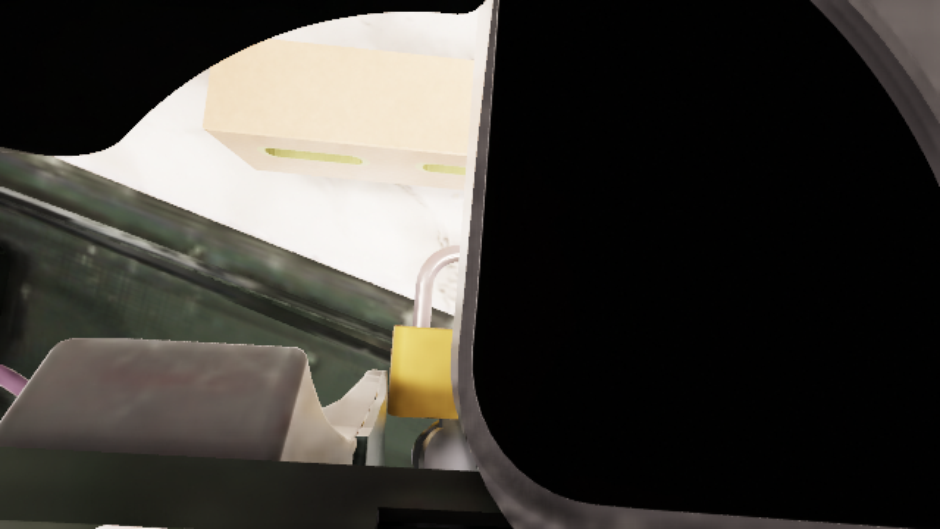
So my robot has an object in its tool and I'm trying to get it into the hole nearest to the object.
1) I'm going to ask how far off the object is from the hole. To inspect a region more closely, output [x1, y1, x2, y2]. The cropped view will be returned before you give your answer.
[170, 30, 660, 520]
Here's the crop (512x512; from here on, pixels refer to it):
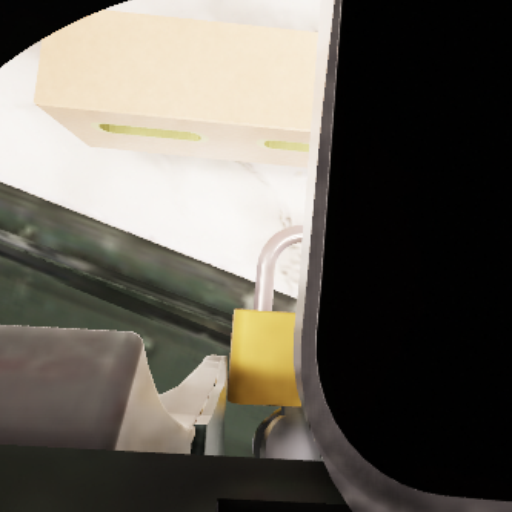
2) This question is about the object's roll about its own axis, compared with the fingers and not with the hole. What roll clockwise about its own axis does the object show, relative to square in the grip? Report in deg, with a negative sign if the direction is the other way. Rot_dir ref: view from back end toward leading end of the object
7
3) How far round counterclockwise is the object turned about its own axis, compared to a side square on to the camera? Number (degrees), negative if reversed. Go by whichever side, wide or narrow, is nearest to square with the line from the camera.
-9
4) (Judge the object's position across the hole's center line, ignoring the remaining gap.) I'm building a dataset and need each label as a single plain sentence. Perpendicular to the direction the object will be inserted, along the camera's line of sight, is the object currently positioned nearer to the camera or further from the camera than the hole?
It is positioned nearer to the camera.
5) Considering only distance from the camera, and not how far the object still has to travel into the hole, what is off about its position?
It is too close to the camera
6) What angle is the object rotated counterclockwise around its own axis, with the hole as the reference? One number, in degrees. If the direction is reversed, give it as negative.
-8
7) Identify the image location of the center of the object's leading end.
[306, 224]
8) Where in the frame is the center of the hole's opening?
[313, 148]
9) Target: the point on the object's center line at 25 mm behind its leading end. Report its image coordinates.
[299, 315]
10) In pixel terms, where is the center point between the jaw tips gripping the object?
[297, 351]
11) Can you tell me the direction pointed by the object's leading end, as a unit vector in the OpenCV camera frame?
[0.07, -0.99, 0.11]
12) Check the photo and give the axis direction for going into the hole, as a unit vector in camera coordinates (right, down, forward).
[0.09, -0.99, 0.10]
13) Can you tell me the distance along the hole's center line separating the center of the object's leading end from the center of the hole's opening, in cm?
2.46
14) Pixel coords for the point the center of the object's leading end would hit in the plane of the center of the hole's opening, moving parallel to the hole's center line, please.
[314, 138]
